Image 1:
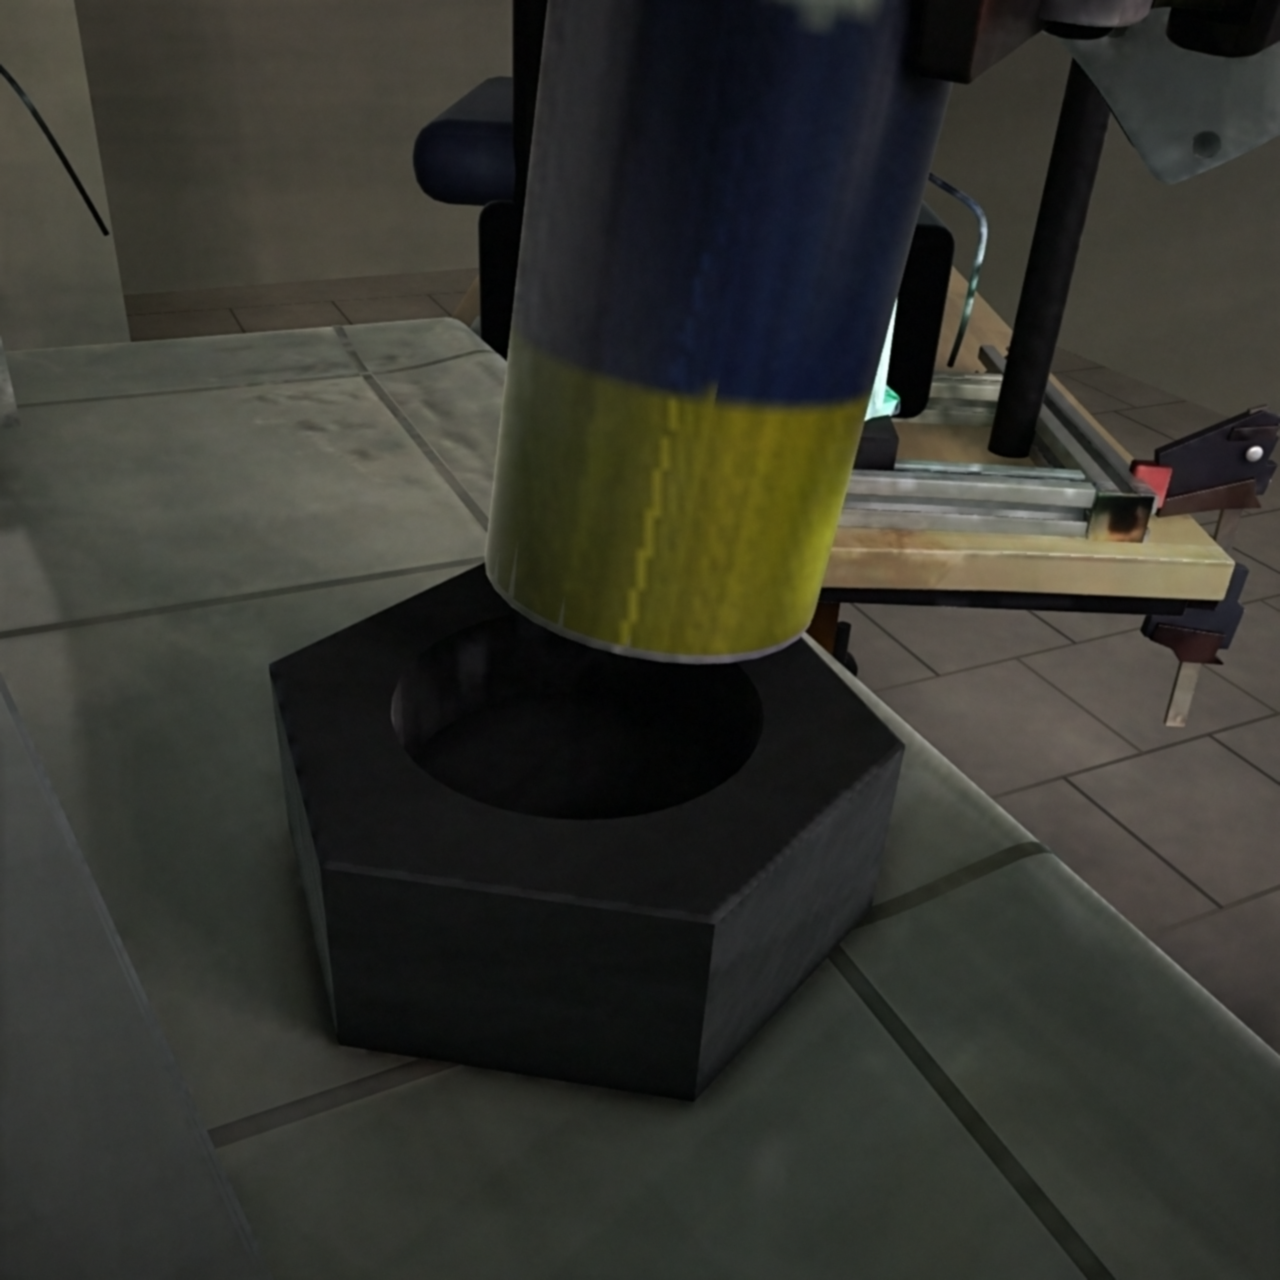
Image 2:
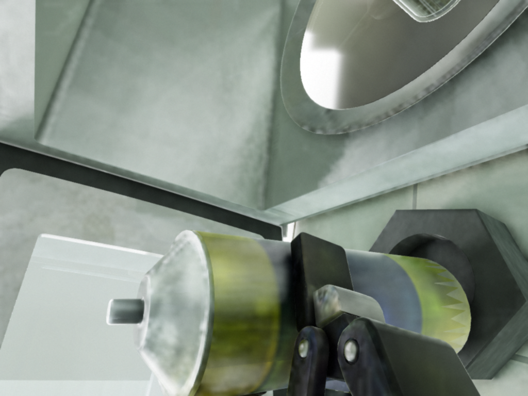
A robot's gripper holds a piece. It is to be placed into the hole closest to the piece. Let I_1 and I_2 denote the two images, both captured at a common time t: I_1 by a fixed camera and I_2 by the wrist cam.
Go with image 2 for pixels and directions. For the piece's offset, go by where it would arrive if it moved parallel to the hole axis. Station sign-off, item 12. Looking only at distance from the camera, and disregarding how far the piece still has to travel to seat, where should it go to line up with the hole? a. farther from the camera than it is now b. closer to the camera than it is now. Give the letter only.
a

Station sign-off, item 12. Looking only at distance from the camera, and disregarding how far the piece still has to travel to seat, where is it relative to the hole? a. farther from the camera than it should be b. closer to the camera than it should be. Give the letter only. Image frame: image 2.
b

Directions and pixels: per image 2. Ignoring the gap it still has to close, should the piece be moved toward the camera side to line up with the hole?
No

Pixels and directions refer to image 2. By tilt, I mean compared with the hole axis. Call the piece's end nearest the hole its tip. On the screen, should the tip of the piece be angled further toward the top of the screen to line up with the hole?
No

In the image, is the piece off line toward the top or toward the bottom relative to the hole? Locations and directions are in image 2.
Toward the bottom

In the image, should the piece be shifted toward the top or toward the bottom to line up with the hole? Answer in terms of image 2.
Toward the top

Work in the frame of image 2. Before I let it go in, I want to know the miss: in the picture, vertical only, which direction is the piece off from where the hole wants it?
Down
